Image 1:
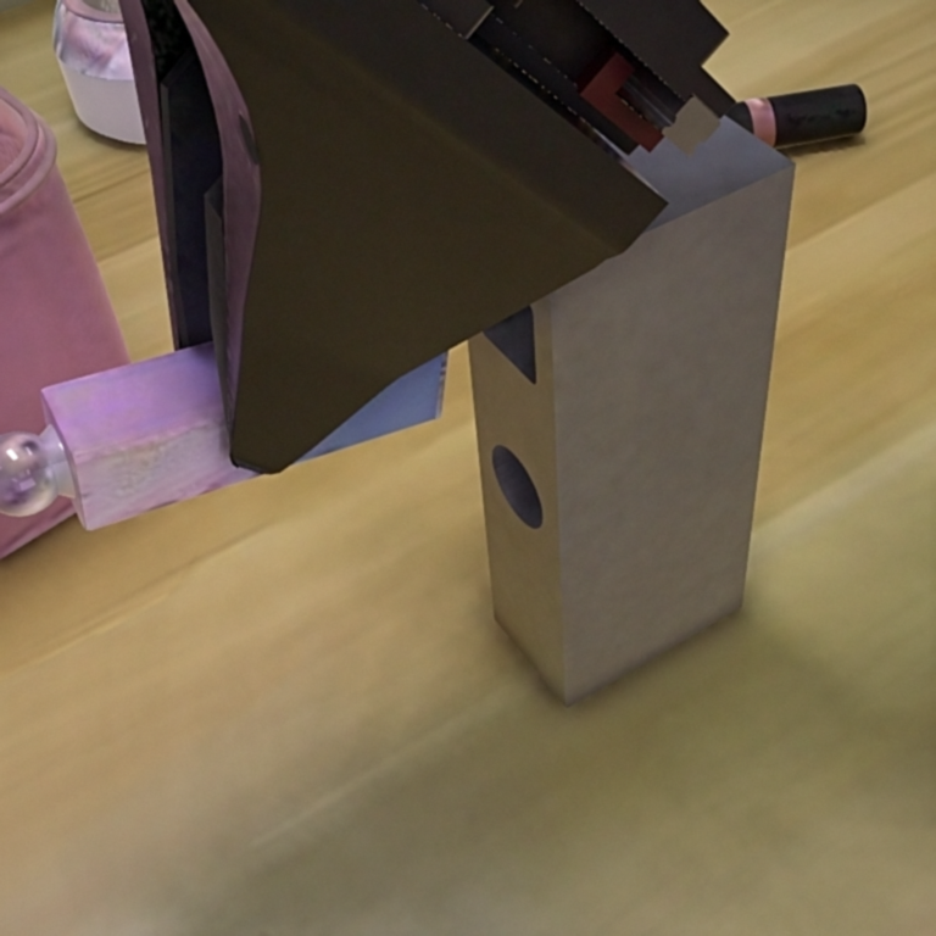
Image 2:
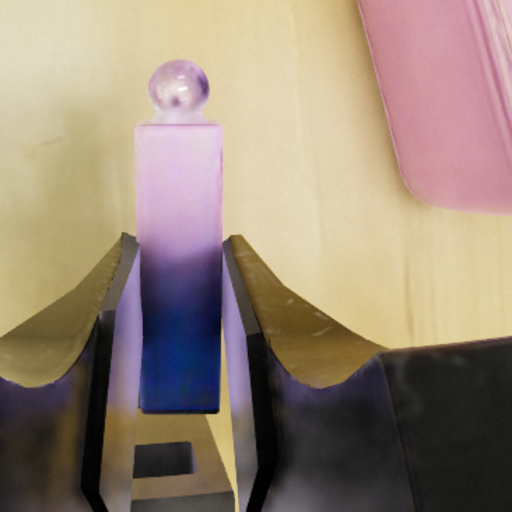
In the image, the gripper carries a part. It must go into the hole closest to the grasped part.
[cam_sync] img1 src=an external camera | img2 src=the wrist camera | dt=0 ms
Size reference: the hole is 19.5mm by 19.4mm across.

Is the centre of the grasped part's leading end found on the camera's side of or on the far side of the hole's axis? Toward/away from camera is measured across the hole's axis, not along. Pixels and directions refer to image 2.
far side
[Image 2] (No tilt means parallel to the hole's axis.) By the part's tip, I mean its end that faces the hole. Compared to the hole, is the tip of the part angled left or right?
Left.
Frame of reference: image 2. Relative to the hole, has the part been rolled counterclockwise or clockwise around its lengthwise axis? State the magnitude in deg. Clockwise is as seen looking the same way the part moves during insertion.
5.3° clockwise
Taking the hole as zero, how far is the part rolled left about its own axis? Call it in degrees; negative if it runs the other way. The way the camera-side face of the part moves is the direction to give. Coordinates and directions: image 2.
5.3
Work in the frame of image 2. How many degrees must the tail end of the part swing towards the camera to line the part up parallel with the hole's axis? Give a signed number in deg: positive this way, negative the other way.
-7.9
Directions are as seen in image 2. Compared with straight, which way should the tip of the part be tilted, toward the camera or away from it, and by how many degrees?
Toward the camera, 7.9°
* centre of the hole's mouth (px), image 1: [505, 320]
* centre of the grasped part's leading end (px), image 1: [423, 352]
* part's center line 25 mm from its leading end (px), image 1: [300, 389]
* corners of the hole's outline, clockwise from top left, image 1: [474, 251], [532, 307], [536, 387], [480, 331]
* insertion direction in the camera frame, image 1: [0.85, -0.42, 0.32]
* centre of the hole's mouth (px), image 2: [155, 459]
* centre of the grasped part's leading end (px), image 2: [180, 397]
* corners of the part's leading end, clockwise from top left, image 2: [144, 380], [215, 380], [219, 415], [140, 415]
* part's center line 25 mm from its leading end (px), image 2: [179, 305]
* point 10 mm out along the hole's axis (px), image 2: [152, 423]
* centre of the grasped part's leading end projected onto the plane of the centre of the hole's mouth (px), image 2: [183, 447]
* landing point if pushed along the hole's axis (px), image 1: [485, 323]
